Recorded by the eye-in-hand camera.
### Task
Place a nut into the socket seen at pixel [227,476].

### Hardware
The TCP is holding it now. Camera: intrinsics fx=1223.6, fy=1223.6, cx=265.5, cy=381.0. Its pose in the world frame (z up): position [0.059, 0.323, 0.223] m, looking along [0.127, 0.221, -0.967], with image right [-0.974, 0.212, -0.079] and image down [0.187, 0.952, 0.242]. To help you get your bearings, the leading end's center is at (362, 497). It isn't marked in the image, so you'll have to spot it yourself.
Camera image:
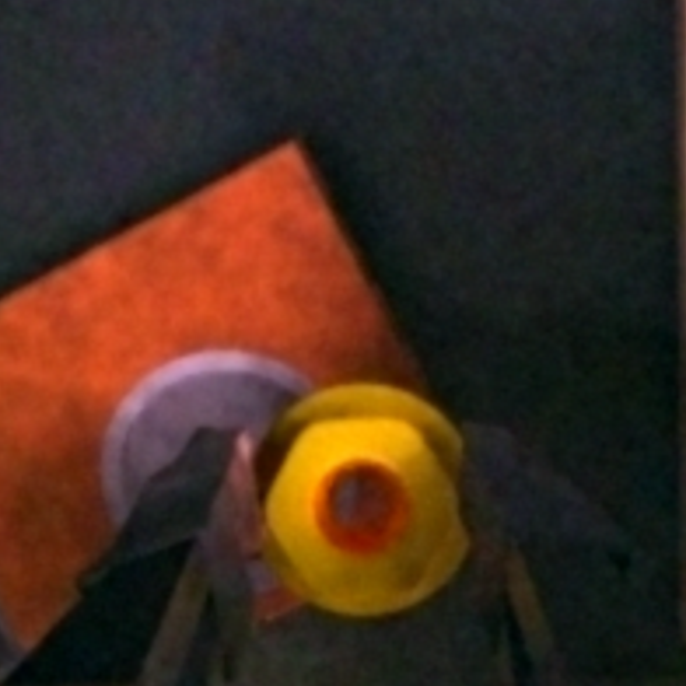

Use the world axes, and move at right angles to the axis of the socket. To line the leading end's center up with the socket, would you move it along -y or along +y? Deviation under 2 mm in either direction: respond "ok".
ok
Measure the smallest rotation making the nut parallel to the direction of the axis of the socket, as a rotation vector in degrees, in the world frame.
[-14, 2, 0]
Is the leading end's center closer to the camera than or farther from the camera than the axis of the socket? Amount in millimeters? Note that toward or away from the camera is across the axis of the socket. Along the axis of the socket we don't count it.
Closer, 9.9 mm
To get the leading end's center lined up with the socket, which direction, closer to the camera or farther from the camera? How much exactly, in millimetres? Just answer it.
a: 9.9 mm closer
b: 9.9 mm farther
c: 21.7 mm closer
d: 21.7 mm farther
b
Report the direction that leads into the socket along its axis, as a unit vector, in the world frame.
[0.00, 0.00, -1.00]
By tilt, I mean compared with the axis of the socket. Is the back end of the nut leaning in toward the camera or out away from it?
toward
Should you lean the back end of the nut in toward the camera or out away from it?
away
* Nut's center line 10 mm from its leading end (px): (361, 504)
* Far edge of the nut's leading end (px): (339, 609)
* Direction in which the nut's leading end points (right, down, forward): [0.10, -0.01, 1.00]
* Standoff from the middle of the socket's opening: 26.6 mm
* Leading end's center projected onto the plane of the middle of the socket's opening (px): (362, 445)
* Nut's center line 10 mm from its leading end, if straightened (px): (362, 521)
